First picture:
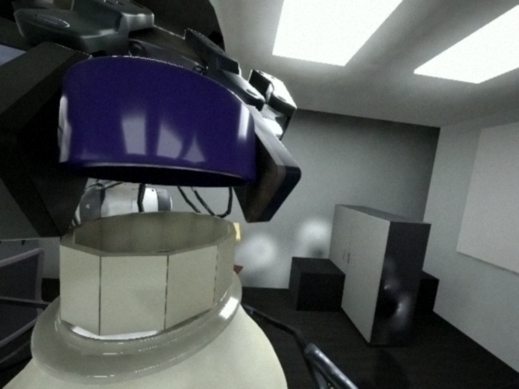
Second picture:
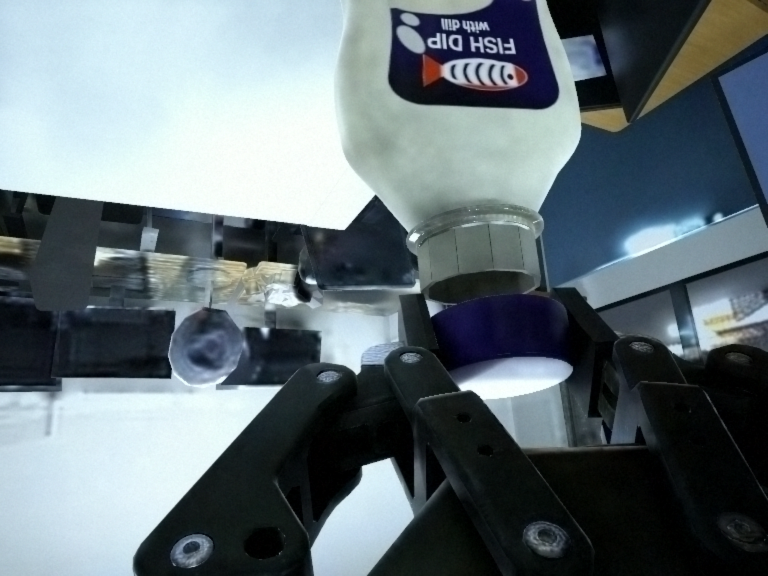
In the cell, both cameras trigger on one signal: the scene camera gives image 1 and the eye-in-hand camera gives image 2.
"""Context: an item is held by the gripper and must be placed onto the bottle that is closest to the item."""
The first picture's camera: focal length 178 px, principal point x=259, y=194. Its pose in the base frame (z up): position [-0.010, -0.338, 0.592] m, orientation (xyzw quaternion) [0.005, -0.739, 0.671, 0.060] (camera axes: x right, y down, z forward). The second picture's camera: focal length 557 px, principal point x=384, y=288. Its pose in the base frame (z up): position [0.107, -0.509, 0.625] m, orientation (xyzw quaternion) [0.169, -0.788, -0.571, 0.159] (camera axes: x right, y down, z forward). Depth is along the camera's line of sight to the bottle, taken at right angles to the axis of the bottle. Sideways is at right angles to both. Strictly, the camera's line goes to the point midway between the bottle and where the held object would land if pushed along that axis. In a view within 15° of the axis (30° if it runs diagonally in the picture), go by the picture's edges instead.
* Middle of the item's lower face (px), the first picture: x=176, y=182
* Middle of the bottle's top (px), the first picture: x=165, y=225
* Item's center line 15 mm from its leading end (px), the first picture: x=177, y=123
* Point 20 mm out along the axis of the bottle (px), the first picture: x=169, y=143
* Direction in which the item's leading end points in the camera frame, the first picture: [-0.01, 1.00, -0.04]
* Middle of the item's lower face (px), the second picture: x=492, y=323
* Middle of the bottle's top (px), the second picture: x=480, y=288
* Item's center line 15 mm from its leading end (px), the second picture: x=499, y=373
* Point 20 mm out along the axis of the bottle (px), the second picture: x=488, y=356
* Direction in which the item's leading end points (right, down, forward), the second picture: [-0.05, -0.89, 0.44]
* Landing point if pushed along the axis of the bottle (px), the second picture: x=488, y=287
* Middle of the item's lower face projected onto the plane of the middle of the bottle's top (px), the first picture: x=174, y=223

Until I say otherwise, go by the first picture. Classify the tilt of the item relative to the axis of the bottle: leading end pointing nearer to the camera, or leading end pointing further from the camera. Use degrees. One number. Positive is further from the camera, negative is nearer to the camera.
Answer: -9

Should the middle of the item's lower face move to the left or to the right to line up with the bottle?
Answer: Left

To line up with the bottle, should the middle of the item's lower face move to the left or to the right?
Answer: Left

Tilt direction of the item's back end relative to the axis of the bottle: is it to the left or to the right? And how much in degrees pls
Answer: Left, 1°

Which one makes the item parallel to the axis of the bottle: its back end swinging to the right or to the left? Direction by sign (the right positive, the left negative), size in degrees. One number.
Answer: 1

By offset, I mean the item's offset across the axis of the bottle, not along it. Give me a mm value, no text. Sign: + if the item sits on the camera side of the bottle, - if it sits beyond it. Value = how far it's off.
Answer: -1

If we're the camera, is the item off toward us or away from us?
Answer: away from us
